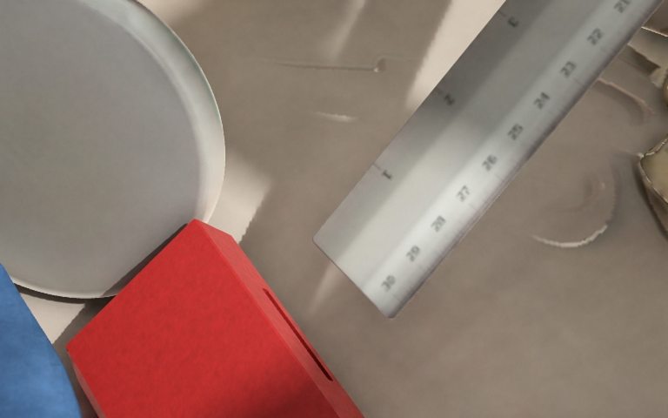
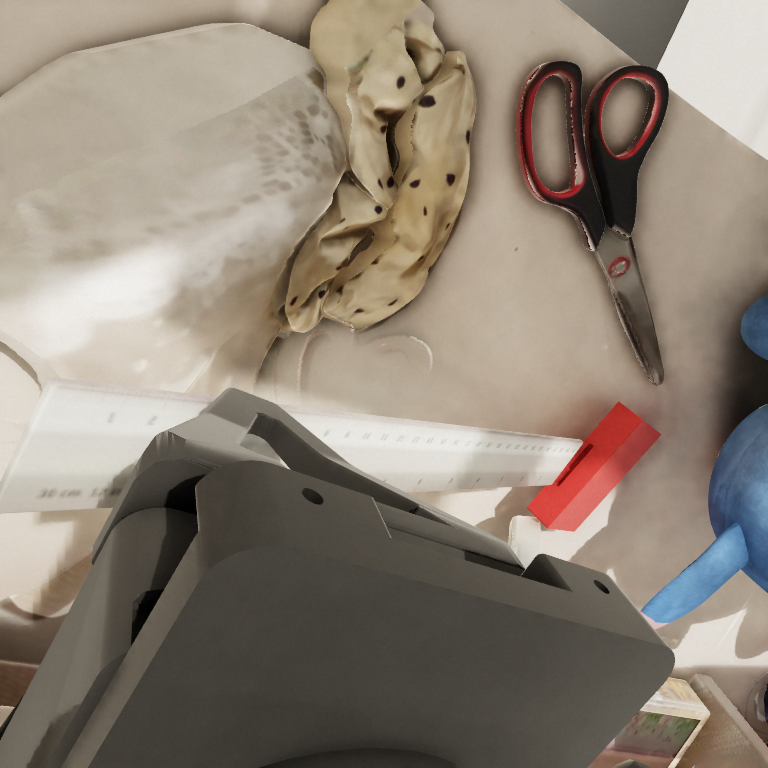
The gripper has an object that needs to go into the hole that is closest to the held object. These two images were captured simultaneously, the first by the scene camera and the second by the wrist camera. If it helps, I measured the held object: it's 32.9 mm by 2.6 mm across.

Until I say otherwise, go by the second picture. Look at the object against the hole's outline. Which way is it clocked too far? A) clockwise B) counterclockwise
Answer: B

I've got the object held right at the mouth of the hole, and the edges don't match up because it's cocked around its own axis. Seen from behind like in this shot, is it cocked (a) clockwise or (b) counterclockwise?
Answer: b

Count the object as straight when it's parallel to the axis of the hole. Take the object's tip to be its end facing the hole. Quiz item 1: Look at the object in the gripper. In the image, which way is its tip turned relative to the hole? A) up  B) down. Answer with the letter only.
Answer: A

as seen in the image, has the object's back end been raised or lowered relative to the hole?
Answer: it's been lowered.

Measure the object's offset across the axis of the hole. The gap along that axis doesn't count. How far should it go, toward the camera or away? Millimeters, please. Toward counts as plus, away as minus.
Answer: -2.3 mm

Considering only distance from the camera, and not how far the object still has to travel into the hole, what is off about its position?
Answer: It is too close to the camera

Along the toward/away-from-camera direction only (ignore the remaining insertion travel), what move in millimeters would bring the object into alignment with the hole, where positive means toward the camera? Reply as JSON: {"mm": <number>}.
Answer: {"mm": -2.3}
